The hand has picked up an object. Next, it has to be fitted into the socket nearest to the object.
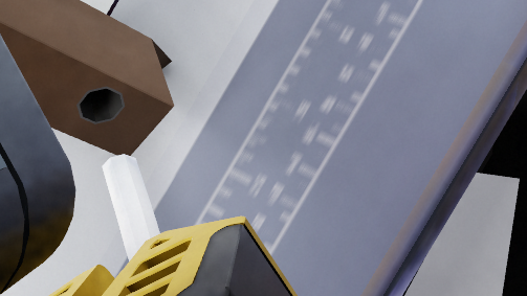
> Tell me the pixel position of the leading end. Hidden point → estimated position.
(119, 166)
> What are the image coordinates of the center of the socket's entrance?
(100, 105)
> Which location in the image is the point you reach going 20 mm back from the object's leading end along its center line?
(138, 236)
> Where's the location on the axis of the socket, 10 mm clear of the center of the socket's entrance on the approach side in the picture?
(106, 130)
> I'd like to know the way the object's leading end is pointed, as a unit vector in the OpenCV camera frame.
[-0.20, -0.78, 0.60]
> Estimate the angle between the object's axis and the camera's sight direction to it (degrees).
51 degrees
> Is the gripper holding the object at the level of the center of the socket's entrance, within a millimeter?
no
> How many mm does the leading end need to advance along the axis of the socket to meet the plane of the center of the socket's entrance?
29.1 mm
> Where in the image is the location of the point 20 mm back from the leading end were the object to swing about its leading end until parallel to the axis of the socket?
(135, 230)
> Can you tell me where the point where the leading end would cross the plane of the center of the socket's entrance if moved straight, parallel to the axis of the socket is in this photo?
(101, 89)
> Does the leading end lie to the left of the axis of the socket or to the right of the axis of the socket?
right
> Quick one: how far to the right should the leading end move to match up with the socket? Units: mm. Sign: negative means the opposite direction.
-1.1
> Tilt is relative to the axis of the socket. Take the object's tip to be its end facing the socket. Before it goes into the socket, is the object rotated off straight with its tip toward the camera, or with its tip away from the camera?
It's rotated with its tip toward the camera.
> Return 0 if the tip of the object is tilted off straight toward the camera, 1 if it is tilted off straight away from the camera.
0
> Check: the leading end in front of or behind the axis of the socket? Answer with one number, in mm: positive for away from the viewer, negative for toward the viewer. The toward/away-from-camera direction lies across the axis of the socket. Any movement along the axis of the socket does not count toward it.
-5.2
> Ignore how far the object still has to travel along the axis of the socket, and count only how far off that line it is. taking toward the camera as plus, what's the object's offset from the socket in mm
+5.2 mm
